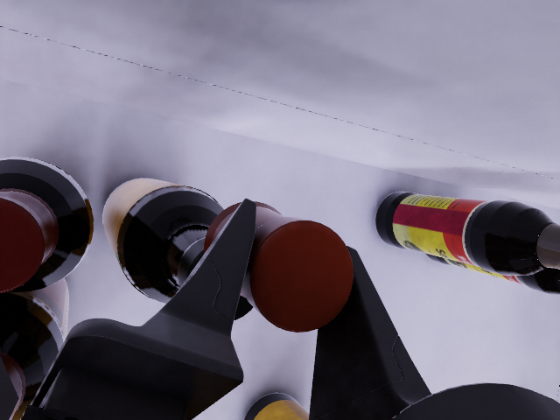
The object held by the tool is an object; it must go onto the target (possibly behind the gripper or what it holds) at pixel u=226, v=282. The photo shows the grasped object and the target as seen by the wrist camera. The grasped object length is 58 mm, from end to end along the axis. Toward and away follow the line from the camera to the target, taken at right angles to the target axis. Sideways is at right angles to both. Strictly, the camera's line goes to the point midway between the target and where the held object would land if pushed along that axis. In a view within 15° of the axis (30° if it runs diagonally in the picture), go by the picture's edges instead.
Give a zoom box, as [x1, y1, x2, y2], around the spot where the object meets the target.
[120, 80, 410, 370]
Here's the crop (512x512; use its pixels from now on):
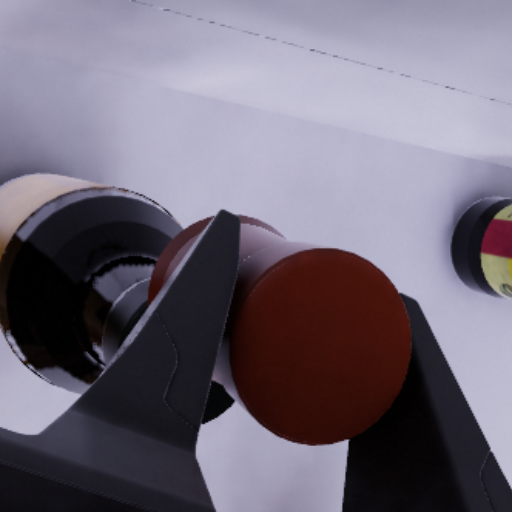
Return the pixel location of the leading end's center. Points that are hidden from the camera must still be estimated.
[230, 298]
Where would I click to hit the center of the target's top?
[188, 357]
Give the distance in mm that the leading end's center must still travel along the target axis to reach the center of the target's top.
3.6 mm
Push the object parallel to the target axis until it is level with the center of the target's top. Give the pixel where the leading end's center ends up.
[225, 296]
